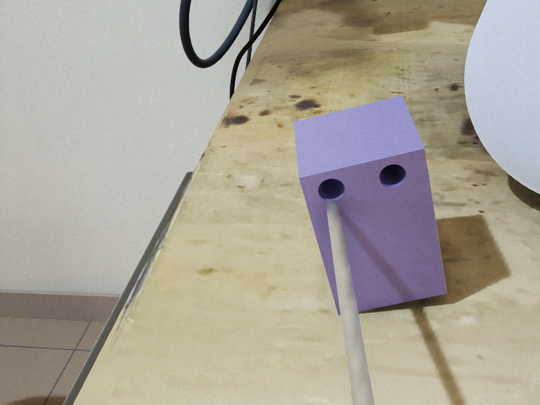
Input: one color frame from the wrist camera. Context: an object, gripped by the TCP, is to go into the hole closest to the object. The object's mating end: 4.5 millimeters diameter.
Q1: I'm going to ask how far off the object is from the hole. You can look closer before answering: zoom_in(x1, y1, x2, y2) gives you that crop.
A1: zoom_in(300, 150, 410, 260)
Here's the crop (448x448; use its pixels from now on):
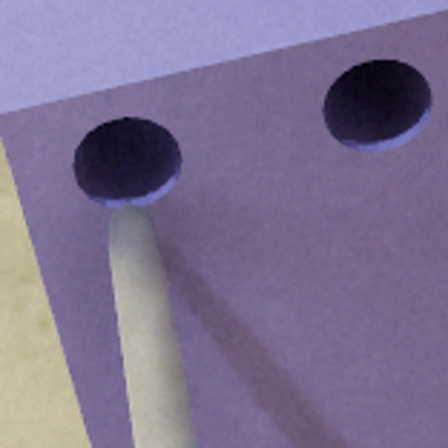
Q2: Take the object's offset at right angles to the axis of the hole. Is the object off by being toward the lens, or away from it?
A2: Away from the lens, 5 mm.
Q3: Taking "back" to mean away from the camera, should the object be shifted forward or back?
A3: forward
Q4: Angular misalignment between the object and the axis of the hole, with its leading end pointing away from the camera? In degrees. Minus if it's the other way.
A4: 12
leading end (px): (128, 208)
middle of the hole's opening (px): (127, 163)
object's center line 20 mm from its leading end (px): (142, 297)
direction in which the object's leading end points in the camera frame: [0.03, -0.37, 0.93]
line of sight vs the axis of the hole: 33°
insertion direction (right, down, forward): [-0.01, -0.55, 0.83]
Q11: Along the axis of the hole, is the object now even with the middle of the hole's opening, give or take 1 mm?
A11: yes
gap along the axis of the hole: 0 mm
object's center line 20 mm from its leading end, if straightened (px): (150, 340)
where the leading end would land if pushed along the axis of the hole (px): (128, 207)
